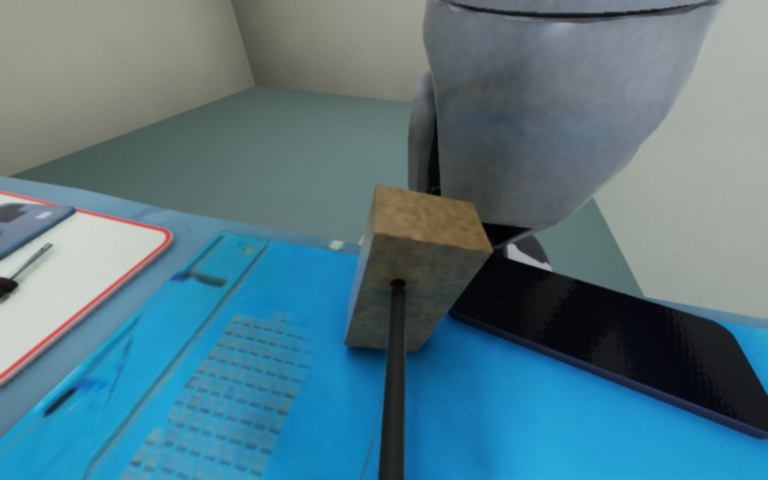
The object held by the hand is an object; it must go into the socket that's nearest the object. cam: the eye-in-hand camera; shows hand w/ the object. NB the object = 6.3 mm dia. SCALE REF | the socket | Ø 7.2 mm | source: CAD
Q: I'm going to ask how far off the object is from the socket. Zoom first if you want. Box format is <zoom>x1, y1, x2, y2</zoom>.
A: <zoom>330, 250, 440, 360</zoom>
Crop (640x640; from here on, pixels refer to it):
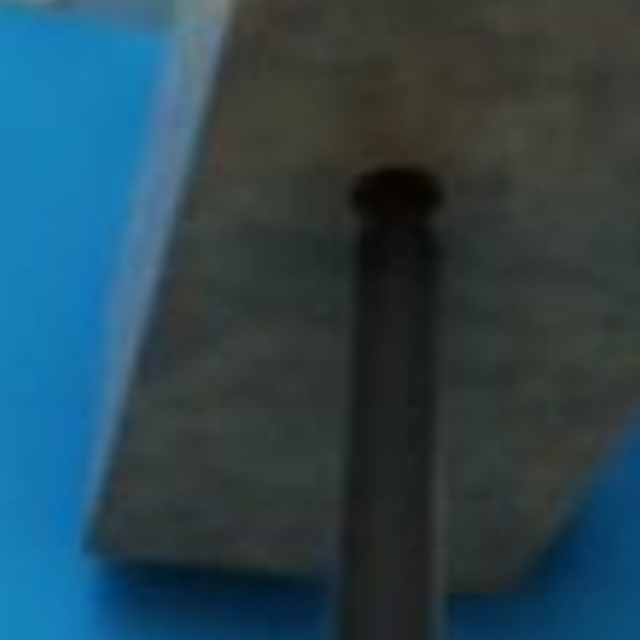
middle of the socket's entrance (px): (395, 196)
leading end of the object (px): (400, 220)
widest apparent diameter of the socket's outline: 96 px
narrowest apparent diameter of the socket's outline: 58 px
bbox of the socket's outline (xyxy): [348, 167, 443, 225]
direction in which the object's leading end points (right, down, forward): [0.08, -0.55, 0.83]
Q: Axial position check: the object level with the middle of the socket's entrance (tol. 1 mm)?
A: yes
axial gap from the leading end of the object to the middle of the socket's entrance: 0.5 mm
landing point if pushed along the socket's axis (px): (399, 214)
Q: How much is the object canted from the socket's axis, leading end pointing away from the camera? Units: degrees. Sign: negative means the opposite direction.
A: +10.1
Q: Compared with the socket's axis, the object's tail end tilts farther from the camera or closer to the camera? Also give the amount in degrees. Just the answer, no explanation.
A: closer, 10.1 deg
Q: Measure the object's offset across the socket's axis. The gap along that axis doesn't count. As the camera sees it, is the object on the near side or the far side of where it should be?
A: the far side
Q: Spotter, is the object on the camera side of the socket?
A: No
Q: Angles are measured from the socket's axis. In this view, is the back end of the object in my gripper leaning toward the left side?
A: Yes
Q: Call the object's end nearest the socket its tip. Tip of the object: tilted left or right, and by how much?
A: Right by 4.0°
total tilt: 10.8 deg
